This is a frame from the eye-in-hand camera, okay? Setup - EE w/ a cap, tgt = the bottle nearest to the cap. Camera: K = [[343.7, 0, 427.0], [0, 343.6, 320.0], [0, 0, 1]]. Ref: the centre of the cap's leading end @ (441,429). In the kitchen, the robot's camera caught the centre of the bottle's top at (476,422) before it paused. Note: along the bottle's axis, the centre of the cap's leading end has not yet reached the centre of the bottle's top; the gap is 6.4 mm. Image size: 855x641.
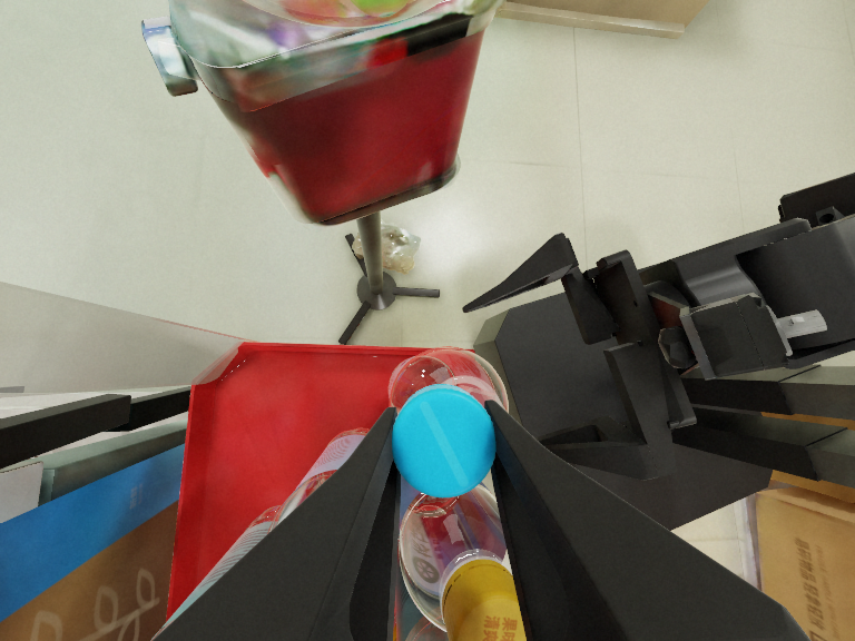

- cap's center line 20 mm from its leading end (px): (443,443)
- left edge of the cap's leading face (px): (396,429)
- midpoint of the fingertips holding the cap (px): (441,418)
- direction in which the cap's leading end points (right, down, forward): [0.02, 0.14, 0.99]
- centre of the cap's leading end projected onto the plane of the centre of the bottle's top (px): (439,426)
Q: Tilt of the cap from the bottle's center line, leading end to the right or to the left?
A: right
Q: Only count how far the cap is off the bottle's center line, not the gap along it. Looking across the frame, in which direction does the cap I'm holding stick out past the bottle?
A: To the left.
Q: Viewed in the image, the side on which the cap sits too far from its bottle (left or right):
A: Left
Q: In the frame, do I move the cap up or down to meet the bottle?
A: up
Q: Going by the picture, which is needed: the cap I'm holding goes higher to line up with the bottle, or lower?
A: higher
